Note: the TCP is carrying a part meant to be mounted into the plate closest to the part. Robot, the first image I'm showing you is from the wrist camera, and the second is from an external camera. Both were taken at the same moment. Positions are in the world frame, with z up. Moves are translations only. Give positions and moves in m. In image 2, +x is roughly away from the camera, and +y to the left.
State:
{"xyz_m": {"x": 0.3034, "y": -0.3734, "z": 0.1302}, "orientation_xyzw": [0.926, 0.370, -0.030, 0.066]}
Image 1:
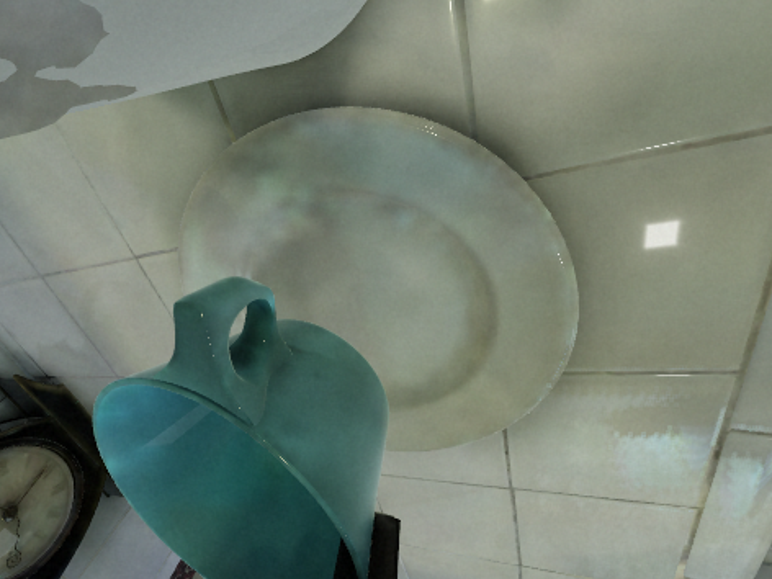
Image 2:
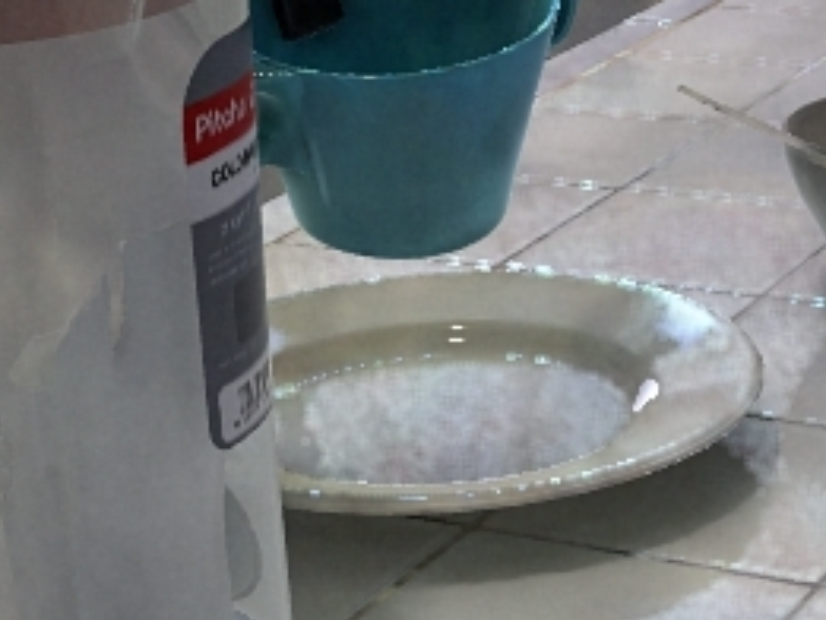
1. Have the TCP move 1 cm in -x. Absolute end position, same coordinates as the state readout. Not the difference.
{"x": 0.2934, "y": -0.3734, "z": 0.1302}
